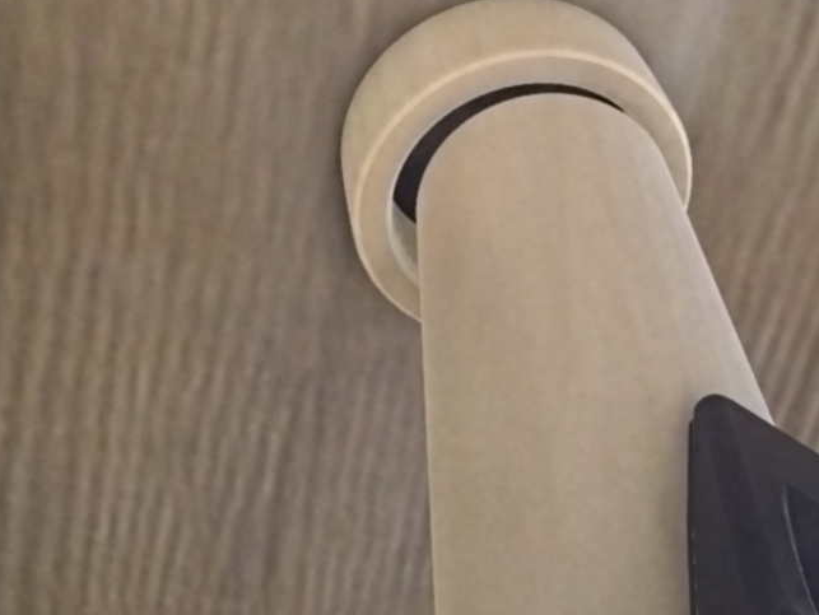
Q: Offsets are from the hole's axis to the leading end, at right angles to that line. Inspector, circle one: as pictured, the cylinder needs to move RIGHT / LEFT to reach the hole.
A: Left

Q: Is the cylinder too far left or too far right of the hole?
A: right

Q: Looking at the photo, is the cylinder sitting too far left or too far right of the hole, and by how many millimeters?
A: Too far right, 2 mm

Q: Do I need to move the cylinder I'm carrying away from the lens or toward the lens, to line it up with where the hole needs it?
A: I need to move it away from the lens.

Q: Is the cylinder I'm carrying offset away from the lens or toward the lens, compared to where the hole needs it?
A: It's offset toward the lens.

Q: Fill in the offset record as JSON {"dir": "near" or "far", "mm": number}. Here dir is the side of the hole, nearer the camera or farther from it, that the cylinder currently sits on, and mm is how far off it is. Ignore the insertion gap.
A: {"dir": "near", "mm": 2}

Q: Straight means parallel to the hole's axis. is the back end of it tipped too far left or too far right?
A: left

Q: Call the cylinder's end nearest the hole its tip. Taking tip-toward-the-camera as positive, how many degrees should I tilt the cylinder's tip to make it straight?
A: 6 degrees
